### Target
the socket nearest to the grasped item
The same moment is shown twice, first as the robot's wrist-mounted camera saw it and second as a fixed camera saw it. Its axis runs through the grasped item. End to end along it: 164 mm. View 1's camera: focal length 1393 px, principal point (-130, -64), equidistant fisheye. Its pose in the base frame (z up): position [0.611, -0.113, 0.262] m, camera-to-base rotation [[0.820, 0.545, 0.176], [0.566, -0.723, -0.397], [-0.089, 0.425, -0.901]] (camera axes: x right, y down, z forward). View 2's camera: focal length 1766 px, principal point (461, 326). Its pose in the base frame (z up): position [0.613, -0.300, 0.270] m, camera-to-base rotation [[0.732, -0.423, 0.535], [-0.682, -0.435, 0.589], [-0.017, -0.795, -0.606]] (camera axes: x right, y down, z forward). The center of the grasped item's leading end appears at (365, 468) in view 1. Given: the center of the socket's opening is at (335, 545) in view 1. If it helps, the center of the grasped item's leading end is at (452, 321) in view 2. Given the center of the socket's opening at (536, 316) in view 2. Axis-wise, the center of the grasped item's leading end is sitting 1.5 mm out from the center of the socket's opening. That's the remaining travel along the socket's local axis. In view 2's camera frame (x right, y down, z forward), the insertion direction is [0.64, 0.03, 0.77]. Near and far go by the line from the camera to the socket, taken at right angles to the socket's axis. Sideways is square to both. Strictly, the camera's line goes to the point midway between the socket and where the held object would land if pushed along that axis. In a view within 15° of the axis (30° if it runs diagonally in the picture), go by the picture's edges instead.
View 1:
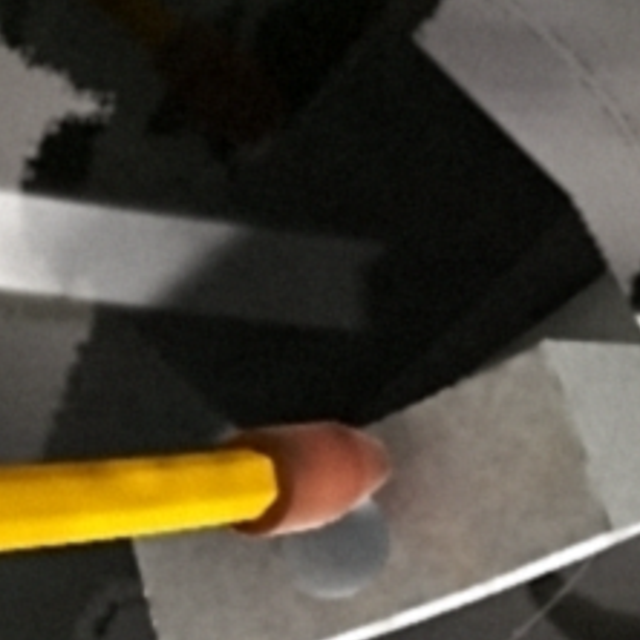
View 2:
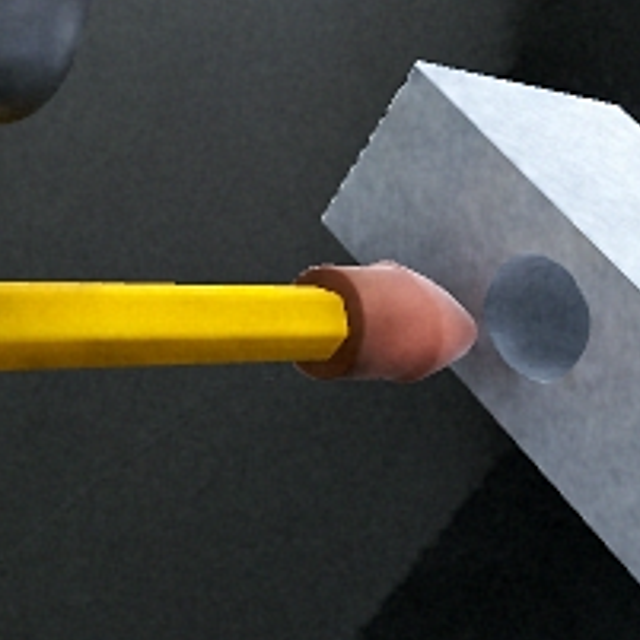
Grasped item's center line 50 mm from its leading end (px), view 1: (63, 502)
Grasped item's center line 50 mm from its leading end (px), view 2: (115, 325)

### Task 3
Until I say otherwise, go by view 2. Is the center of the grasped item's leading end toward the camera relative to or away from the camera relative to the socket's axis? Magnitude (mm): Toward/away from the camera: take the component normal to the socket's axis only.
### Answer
Away, 10.5 mm

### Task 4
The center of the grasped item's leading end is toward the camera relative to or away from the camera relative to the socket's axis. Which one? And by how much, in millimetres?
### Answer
Away, 10.5 mm
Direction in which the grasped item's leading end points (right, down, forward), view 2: [0.59, -0.01, 0.81]
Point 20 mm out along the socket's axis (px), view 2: (413, 309)

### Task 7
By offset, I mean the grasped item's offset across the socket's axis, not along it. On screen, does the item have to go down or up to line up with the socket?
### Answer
Up

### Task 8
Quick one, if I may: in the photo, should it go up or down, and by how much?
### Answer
Up, 1.1 mm

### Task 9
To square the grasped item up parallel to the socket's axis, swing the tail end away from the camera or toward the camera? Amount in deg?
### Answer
Away, 3.9 deg

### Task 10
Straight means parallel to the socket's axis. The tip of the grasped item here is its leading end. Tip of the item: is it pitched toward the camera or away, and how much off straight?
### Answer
Away, 3.9°
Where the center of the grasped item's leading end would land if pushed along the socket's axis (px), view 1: (371, 467)

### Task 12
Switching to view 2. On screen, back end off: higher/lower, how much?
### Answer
Lower, 2.1°
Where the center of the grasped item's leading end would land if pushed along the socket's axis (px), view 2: (460, 322)
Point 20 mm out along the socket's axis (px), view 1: (242, 559)

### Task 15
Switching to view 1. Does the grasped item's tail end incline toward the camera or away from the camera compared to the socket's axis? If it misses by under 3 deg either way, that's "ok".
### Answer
Away

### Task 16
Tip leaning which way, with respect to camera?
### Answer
Toward the camera.
